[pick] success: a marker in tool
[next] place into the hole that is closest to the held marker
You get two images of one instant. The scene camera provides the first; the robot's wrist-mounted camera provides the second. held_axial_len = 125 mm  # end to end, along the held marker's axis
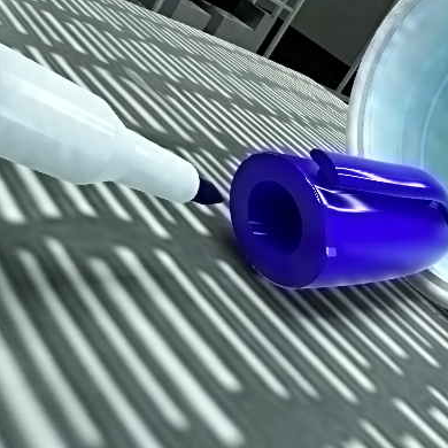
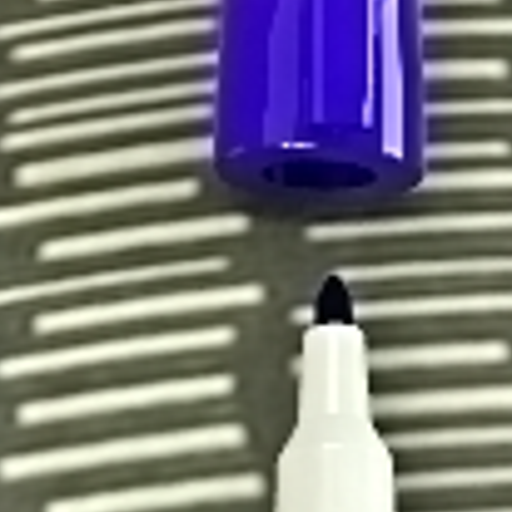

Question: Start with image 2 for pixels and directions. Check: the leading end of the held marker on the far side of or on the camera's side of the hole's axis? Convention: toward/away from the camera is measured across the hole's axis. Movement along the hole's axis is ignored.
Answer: camera's side

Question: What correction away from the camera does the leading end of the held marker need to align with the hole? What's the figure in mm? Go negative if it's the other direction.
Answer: 3

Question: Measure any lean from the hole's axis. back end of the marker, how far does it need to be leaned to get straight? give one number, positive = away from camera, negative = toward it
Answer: +13.4°

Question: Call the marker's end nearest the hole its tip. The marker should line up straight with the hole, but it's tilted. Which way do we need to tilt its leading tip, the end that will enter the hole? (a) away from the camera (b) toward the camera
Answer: b
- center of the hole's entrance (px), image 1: (274, 218)
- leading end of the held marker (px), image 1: (222, 199)
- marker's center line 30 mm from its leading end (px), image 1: (20, 110)
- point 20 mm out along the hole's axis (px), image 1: (162, 208)
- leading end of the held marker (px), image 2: (333, 273)
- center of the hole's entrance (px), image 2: (319, 173)
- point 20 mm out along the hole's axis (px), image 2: (318, 340)
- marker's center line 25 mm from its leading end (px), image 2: (335, 483)
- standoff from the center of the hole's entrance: 13 mm
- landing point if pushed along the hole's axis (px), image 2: (334, 163)
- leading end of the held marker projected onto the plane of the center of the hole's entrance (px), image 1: (291, 206)

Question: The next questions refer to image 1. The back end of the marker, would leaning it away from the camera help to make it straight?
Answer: Yes
